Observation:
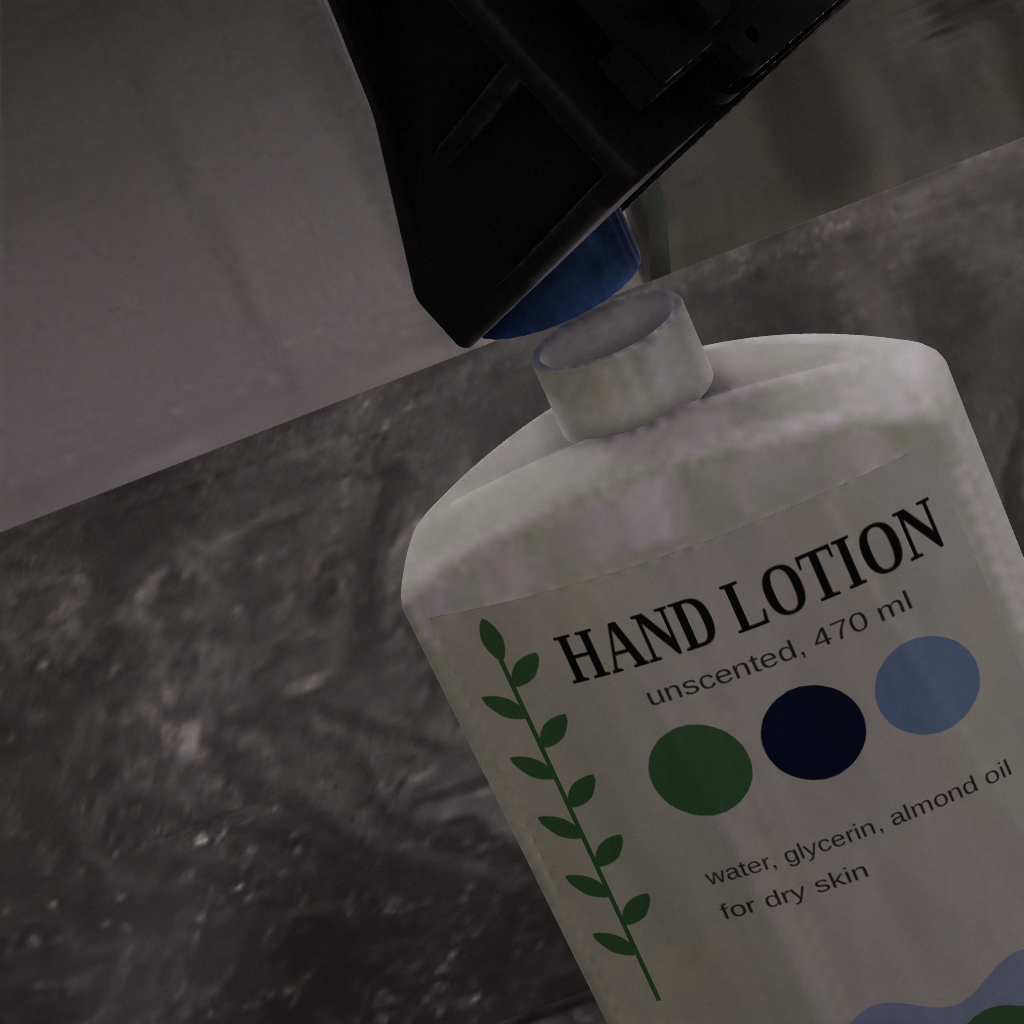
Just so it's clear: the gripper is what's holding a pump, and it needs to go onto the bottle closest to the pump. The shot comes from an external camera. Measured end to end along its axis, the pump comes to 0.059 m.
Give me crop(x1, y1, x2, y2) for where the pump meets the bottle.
crop(360, 130, 710, 480)
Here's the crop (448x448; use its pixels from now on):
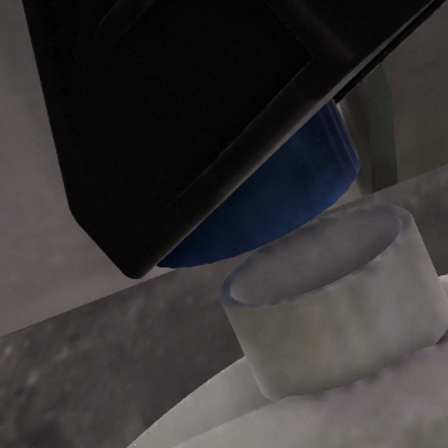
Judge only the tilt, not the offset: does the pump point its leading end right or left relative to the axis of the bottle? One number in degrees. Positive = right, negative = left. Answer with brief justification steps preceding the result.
Leading end at (251, 210)
10 mm back along its center line: (221, 141)
If it were straight, that would be at (221, 141)
The difference has a component of 0.3 px left
At about 8.0 px/mm, that's 0.3 / 8.0 = 0.0 mm
Its top leans asin(0.0 / 10) = 0° that way
Answer: 0
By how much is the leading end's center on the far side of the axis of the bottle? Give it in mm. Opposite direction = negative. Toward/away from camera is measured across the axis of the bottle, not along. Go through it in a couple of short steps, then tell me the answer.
Leading end at (251, 210), bottle at (315, 255)
Gap along the axis ≈ 7.5 mm
Pushed straight on, it lands at (274, 262)
Its miss has a component of 10.0 px away from the camera
Scale that way ≈ 2.64 px/mm
Offset = 10.0 / 2.64 = 3.8 mm
Answer: 3.8
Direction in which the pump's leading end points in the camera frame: [0.39, 0.85, 0.36]
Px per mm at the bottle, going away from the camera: 2.7
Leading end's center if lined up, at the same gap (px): (292, 203)
